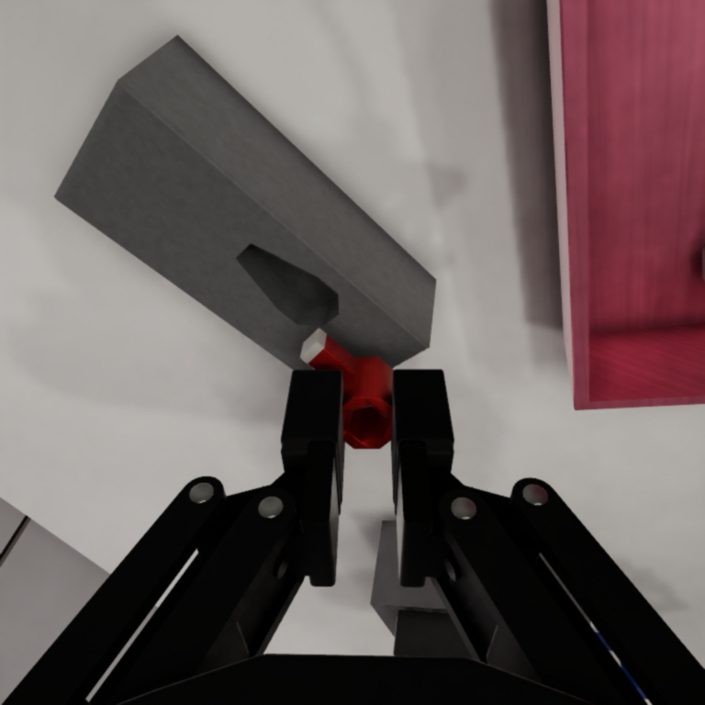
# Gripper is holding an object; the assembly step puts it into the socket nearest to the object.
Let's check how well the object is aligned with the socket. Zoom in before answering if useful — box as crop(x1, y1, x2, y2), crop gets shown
crop(170, 180, 530, 540)
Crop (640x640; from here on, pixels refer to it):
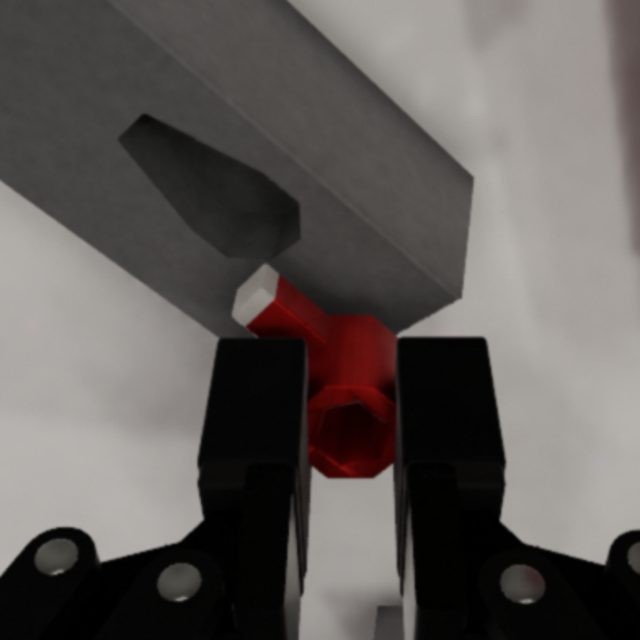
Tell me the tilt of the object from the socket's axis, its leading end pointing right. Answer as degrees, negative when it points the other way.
-3
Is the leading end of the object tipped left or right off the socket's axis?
left
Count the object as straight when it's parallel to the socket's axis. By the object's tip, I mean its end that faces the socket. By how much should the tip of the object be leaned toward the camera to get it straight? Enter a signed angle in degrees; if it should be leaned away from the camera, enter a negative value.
18°
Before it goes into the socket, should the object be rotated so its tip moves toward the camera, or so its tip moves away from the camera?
It should be rotated so its tip moves toward the camera.
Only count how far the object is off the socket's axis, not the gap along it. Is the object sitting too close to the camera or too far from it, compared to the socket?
Too far
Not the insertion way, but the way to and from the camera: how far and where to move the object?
7.5 mm closer to the camera
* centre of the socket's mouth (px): (211, 190)
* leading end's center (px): (321, 334)
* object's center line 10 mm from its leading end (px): (318, 383)
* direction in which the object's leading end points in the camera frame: [0.03, -0.49, 0.87]
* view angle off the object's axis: 31°
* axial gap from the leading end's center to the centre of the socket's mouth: 9.1 mm
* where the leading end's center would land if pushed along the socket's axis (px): (334, 279)
